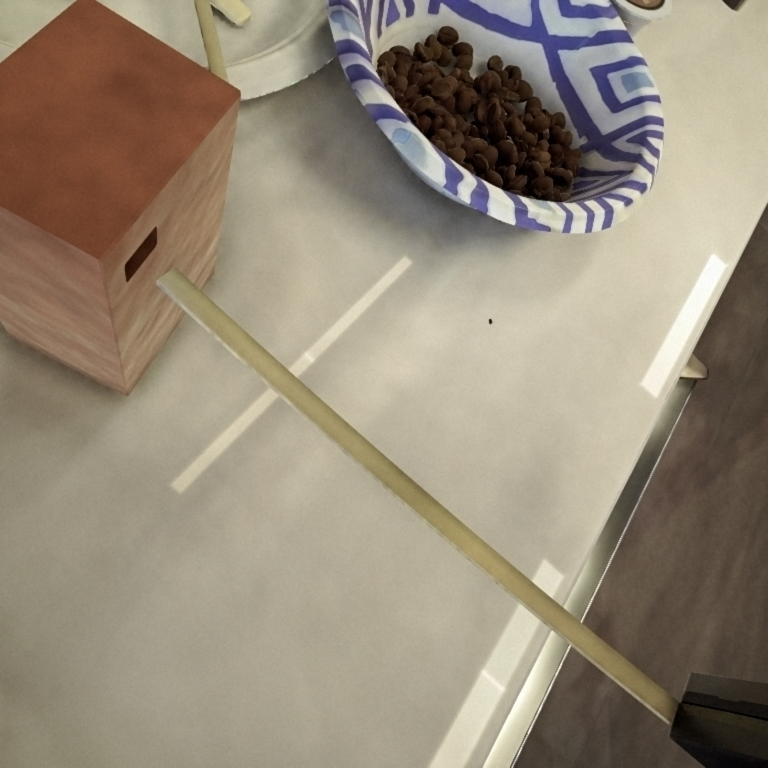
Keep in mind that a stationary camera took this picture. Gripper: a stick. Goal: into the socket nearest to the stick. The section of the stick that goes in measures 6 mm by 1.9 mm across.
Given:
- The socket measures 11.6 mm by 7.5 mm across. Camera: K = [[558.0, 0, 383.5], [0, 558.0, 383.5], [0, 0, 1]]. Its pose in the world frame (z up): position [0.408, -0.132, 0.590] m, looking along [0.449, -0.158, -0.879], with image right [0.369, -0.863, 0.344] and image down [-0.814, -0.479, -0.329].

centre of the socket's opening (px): x=141, y=254
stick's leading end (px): x=165, y=275
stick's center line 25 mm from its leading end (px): x=257, y=352
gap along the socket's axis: 5.6 mm
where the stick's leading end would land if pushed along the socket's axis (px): x=140, y=261
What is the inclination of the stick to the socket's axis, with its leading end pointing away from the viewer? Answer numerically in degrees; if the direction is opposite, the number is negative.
6
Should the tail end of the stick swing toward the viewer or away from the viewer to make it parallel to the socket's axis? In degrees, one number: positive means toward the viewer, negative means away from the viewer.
-6
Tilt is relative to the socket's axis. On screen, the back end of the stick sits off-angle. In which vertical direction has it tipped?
Down
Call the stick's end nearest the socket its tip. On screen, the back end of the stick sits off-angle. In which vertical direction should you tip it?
Up
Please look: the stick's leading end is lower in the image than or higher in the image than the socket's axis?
lower
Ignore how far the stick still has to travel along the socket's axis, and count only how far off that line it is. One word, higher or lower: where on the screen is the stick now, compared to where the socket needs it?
lower
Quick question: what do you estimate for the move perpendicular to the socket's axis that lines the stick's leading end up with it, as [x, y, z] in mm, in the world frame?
[0.5, 0.0, 2.2]
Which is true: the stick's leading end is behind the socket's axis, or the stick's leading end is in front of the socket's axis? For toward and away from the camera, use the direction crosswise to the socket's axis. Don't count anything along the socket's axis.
behind
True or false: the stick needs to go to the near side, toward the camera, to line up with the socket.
True
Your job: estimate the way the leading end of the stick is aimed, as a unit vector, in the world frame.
[0.21, 0.98, 0.00]
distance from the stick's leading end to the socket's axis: 2.2 mm
